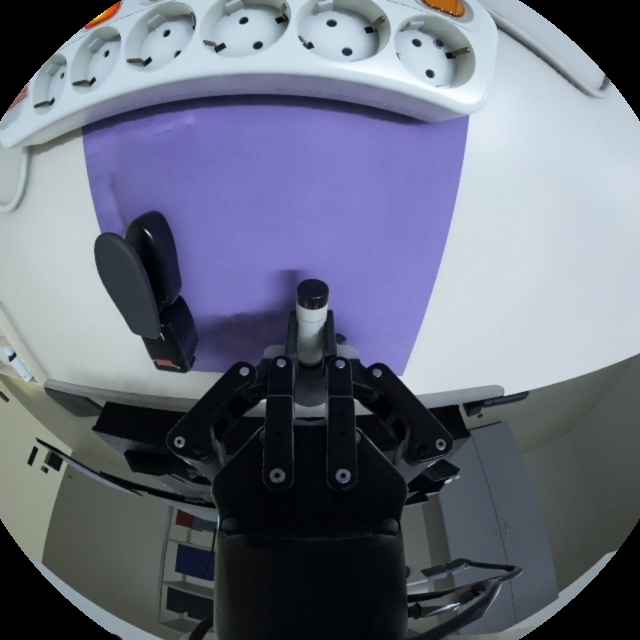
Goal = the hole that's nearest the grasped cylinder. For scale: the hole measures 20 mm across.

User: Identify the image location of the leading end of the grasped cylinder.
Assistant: (309, 355)
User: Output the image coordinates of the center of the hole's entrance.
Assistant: (310, 359)
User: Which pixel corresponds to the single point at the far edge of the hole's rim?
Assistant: (310, 349)
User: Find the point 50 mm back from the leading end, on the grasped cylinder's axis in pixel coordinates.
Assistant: (312, 301)
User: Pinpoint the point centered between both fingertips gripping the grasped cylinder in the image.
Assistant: (311, 320)
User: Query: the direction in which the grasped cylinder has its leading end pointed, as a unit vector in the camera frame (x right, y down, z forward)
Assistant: [-0.06, 0.72, 0.69]
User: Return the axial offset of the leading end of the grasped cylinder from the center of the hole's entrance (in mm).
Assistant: 6 mm
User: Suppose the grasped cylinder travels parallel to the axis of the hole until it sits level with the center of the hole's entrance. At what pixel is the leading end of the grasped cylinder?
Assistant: (309, 361)
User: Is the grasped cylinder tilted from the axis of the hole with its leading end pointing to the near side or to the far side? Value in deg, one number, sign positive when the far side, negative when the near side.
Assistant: 5
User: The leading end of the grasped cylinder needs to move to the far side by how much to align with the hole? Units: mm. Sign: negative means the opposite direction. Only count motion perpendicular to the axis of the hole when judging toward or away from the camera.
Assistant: 2
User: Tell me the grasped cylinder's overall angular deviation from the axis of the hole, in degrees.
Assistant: 5 degrees
